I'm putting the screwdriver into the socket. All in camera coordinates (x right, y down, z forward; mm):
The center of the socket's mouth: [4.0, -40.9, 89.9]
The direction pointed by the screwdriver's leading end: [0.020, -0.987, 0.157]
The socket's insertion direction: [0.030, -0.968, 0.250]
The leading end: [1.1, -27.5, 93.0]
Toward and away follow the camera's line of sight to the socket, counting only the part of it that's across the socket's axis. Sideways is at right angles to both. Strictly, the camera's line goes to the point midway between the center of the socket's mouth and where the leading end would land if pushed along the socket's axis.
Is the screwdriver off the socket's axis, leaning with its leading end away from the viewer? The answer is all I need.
No
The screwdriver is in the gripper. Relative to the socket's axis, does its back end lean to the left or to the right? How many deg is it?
0.5° right
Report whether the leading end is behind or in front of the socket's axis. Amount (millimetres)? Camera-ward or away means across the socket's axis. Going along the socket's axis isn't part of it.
6.3 mm behind
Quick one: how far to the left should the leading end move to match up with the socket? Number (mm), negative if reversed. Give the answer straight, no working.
-2.6
